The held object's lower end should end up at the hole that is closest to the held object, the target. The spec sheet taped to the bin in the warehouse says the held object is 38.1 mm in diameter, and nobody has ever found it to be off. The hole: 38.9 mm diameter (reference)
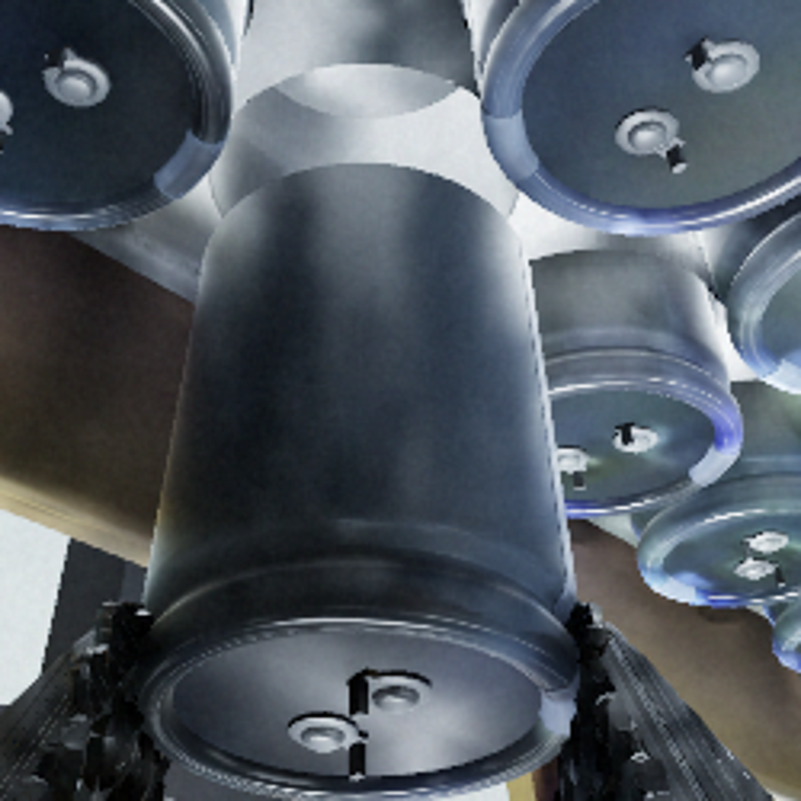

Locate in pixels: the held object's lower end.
(365, 277)
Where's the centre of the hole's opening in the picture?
(365, 185)
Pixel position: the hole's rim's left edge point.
(210, 183)
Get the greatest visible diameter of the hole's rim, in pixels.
307
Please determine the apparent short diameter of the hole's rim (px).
213
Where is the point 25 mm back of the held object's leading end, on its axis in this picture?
(362, 461)
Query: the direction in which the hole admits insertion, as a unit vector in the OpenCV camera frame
[0.00, -0.71, 0.71]
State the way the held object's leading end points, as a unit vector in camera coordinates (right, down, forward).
[0.01, -0.65, 0.76]
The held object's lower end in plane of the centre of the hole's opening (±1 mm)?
No
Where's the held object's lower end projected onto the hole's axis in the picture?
(364, 275)
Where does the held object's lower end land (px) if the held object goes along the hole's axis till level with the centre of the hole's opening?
(366, 187)
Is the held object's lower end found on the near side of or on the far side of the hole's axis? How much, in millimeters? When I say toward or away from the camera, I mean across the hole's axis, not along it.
0 mm
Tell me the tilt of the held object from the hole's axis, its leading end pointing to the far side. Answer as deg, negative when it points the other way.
+4
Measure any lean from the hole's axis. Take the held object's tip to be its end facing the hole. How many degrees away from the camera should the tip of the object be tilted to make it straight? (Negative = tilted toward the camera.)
-4°
